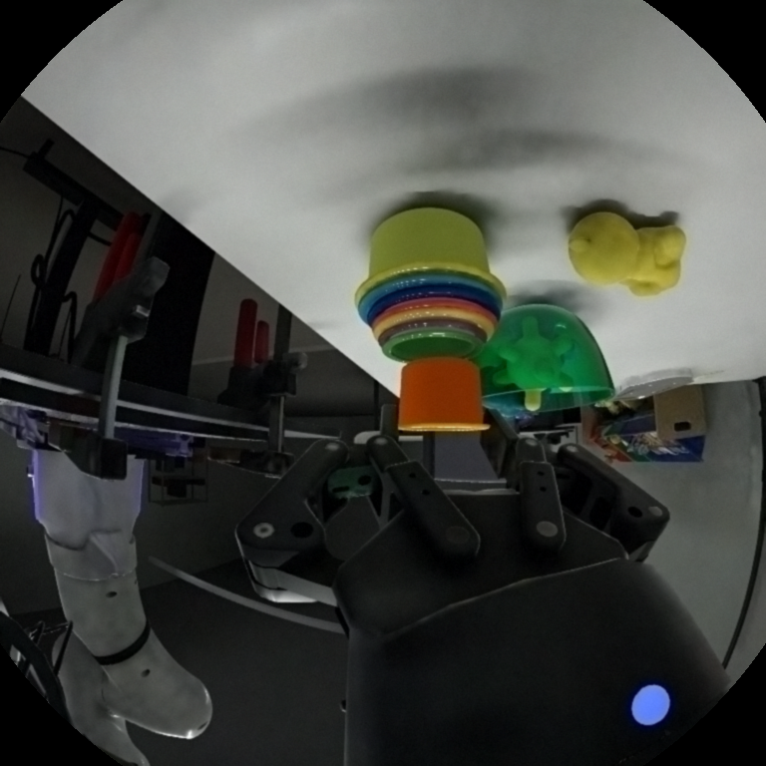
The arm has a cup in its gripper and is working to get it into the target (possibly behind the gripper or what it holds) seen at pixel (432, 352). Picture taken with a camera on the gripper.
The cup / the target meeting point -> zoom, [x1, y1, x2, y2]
[350, 310, 500, 460]
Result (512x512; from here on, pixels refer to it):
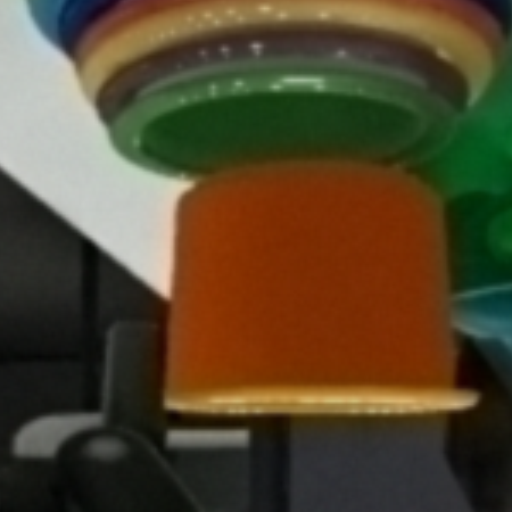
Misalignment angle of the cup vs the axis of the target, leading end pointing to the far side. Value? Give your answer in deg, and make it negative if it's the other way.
-1.9
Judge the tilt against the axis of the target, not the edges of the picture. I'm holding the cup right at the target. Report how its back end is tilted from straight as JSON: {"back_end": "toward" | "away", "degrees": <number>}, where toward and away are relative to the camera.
{"back_end": "away", "degrees": 1.9}
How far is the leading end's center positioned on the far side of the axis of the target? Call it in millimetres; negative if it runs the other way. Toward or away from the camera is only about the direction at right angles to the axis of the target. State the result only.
+2
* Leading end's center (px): [309, 190]
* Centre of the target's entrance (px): [283, 144]
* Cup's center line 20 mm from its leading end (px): [310, 317]
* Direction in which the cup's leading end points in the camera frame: [0.02, -0.98, 0.18]
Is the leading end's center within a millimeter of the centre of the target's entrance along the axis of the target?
No
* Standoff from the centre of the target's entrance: 7 mm
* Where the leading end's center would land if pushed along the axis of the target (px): [307, 147]
